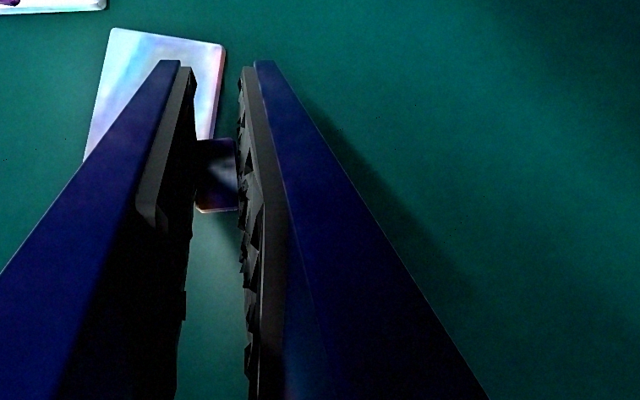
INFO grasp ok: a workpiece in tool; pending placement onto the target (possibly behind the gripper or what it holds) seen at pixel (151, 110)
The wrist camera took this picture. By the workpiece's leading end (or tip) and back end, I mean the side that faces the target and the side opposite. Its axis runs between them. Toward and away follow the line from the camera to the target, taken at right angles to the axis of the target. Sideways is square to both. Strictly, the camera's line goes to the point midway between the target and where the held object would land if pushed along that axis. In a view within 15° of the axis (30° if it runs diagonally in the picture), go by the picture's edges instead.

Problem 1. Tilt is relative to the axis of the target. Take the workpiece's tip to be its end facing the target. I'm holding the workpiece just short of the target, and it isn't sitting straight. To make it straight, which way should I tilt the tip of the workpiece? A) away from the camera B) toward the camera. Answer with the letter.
B
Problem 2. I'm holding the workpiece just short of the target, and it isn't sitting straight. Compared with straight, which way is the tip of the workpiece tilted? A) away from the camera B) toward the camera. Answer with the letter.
A
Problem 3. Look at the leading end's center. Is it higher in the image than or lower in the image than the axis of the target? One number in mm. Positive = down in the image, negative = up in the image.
5.2
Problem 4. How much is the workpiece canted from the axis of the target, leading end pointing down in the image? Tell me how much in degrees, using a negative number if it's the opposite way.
7
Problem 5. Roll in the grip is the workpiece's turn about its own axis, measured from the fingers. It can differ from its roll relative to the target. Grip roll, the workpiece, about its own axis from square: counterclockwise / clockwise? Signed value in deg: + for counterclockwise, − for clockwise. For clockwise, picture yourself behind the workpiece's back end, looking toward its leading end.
6
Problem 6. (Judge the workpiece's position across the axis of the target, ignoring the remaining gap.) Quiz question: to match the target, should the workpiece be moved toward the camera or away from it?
Away from it
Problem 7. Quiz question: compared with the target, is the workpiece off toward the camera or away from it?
Toward it
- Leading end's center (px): (216, 175)
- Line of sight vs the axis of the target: 22°
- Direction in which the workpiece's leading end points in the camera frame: [-0.01, 0.20, 0.98]
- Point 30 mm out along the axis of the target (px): (97, 75)
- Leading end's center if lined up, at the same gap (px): (128, 95)
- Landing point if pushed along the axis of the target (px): (229, 181)
